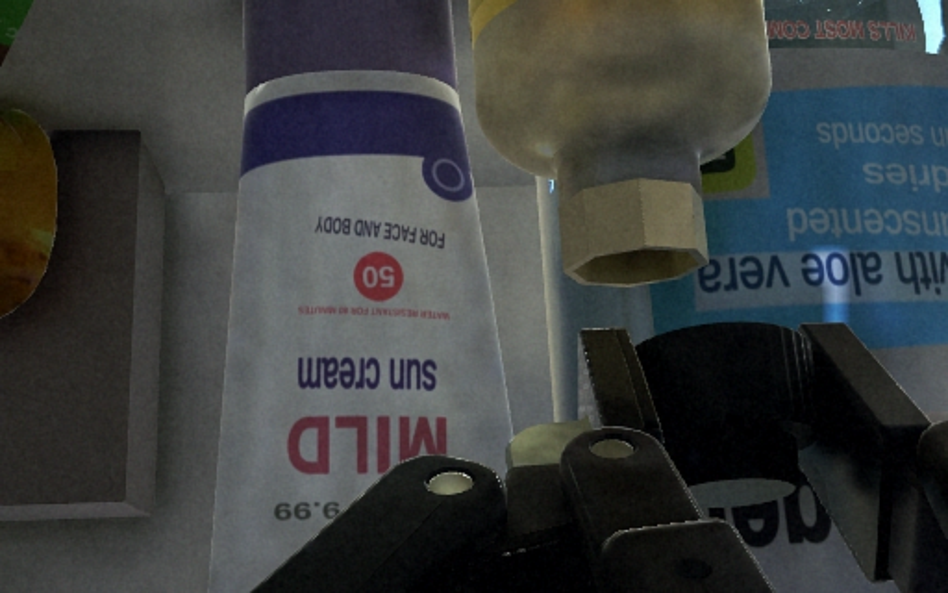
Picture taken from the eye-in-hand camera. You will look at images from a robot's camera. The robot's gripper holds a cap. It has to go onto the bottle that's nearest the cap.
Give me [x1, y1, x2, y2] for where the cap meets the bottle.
[520, 173, 940, 593]
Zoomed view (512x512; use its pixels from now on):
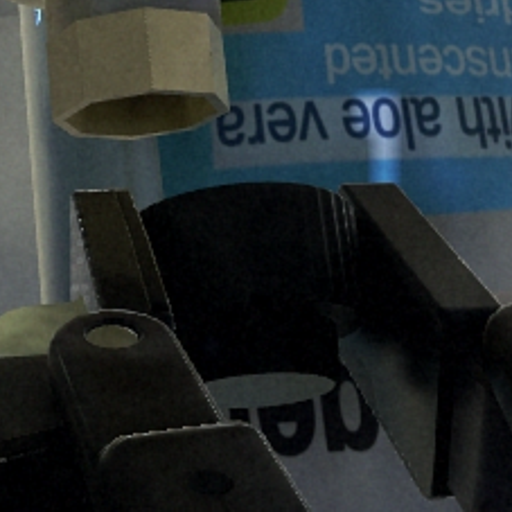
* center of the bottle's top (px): (141, 116)
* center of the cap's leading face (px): (235, 222)
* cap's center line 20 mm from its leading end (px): (256, 386)
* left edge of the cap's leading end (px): (122, 233)
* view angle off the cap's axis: 71°
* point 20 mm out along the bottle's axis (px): (156, 274)
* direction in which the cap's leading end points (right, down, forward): [-0.04, -0.92, 0.40]
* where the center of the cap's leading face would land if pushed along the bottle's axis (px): (223, 106)
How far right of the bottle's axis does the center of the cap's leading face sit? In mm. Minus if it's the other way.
+10
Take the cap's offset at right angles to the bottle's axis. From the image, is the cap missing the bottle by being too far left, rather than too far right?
No
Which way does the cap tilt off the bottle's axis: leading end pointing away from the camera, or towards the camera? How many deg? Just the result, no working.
away, 8°
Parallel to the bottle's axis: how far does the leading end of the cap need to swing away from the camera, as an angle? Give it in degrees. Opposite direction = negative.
-8
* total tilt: 8°
